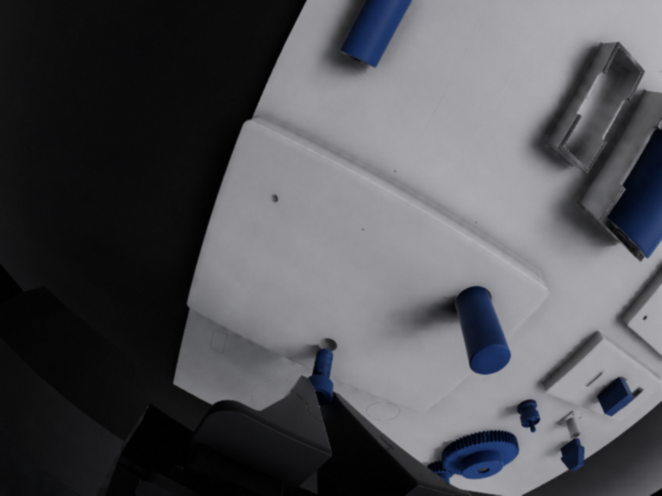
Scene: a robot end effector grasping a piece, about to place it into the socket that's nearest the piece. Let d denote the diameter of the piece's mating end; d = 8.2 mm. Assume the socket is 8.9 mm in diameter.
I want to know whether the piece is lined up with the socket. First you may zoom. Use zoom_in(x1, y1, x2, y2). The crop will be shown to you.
zoom_in(260, 310, 360, 410)
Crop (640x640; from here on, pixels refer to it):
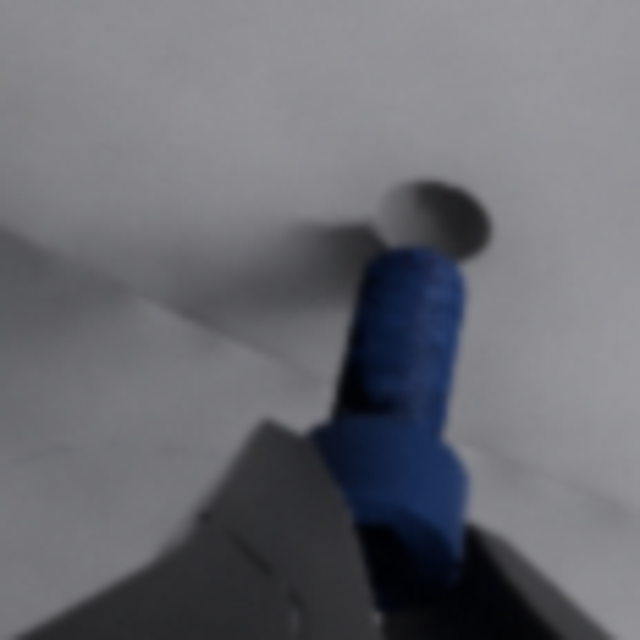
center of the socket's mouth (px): (431, 224)
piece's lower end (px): (414, 284)
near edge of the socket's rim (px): (441, 184)
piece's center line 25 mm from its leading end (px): (369, 525)
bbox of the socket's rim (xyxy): [375, 182, 488, 264]
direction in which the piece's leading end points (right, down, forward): [0.11, -0.41, 0.90]
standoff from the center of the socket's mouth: 4.4 mm
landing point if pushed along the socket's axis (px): (424, 245)
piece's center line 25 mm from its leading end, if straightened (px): (352, 535)
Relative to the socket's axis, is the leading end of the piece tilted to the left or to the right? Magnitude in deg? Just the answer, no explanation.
left, 2.1 degrees
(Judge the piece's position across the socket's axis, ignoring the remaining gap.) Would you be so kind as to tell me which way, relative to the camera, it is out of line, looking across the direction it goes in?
Away from the camera
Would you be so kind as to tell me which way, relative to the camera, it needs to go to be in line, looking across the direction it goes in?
Toward the camera
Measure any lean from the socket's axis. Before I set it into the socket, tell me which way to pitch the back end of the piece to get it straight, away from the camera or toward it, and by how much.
Away from the camera by 3.7°
